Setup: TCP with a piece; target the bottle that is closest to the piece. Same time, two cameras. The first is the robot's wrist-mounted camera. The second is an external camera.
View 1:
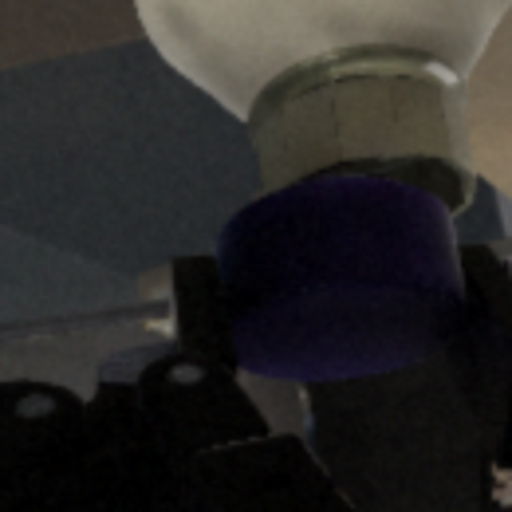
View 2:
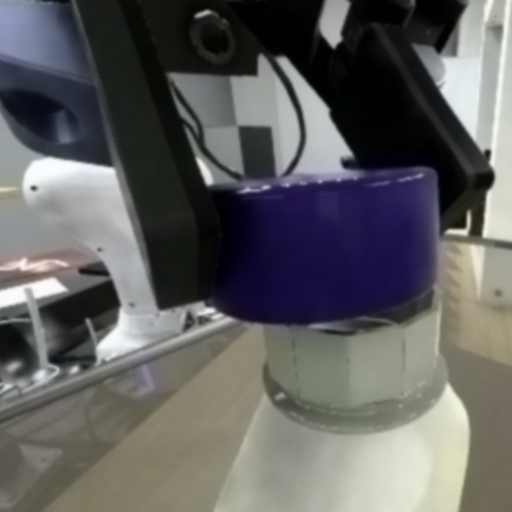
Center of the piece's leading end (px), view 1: [331, 240]
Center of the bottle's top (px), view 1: [372, 206]
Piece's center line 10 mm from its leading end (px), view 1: [338, 295]
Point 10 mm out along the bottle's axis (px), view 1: [380, 261]
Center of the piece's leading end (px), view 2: [322, 278]
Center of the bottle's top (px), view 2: [351, 290]
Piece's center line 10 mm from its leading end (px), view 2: [315, 223]
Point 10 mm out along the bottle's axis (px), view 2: [349, 242]
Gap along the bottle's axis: 4.9 mm
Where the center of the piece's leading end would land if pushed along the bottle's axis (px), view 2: [323, 303]
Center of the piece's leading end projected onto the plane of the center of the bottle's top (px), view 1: [327, 213]
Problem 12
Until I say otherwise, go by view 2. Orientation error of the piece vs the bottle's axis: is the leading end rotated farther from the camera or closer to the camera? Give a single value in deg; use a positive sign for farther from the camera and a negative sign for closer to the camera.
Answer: -3
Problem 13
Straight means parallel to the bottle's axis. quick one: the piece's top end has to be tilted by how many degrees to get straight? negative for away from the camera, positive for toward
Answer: +3°
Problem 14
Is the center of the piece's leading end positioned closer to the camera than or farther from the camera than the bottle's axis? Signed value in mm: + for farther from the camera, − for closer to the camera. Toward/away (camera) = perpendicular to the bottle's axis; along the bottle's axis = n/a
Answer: -5.4
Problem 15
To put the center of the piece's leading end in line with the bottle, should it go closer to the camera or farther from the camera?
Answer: Farther
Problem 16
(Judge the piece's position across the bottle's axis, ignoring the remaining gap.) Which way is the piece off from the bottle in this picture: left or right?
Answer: left
